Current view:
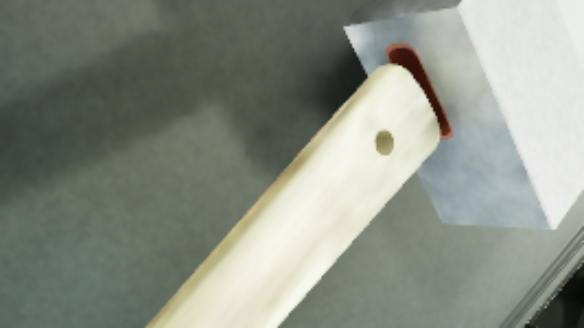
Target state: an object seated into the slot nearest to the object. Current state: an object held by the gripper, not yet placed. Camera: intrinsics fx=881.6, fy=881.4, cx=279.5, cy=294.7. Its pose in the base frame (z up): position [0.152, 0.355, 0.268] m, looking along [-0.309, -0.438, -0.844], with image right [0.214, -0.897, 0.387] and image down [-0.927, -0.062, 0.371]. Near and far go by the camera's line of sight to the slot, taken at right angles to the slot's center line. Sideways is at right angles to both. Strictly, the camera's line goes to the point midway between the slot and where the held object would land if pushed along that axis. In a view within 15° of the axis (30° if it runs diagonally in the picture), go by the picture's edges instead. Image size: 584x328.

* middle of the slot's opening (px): (420, 93)
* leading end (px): (417, 96)
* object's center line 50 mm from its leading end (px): (305, 225)
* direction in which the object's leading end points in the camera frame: [0.59, -0.70, 0.42]
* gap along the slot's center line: 3.2 mm
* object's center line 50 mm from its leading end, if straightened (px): (305, 225)
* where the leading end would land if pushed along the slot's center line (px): (423, 89)
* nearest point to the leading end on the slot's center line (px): (413, 100)

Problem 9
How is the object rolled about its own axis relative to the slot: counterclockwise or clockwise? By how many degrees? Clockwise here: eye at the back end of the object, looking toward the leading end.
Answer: counterclockwise, 6.0°

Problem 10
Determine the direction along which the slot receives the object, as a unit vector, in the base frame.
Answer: [0.64, -0.67, -0.38]

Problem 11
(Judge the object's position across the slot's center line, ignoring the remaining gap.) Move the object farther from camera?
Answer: Yes

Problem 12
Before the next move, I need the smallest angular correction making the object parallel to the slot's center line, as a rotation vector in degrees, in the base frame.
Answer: [0, 0, 0]

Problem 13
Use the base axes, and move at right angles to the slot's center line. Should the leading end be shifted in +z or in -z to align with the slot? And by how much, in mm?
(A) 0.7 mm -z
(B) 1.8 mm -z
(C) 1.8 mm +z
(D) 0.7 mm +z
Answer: B
